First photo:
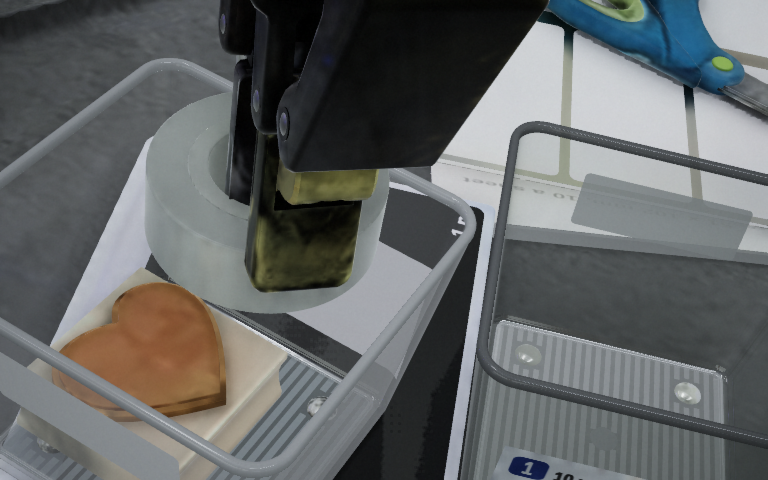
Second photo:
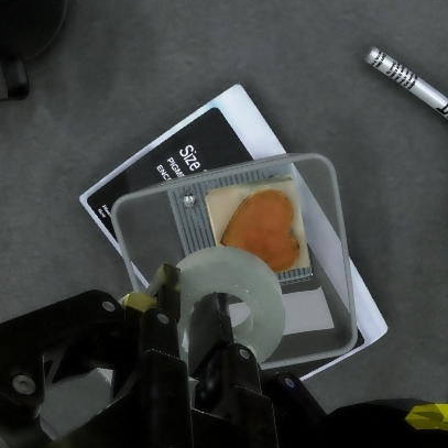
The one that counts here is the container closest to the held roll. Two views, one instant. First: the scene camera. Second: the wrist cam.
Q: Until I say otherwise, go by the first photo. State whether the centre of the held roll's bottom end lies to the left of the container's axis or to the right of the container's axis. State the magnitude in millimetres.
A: right, 12 mm

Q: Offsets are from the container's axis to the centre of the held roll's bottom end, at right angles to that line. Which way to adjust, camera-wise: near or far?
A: Near.

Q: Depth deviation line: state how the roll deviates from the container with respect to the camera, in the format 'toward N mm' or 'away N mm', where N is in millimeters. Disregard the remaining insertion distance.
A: away 1 mm

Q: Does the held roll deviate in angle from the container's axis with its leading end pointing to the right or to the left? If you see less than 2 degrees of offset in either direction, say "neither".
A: neither
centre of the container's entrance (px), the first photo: [208, 232]
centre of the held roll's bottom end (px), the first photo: [262, 226]
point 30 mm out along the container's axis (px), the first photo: [216, 134]
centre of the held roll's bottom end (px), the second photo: [222, 302]
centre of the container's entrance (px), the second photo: [240, 281]
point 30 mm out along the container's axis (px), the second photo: [240, 312]
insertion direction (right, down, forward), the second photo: [0.10, -0.38, 0.92]
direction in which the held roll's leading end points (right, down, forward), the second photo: [0.10, -0.37, 0.92]
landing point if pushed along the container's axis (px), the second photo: [223, 299]
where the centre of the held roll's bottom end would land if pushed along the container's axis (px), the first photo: [261, 234]
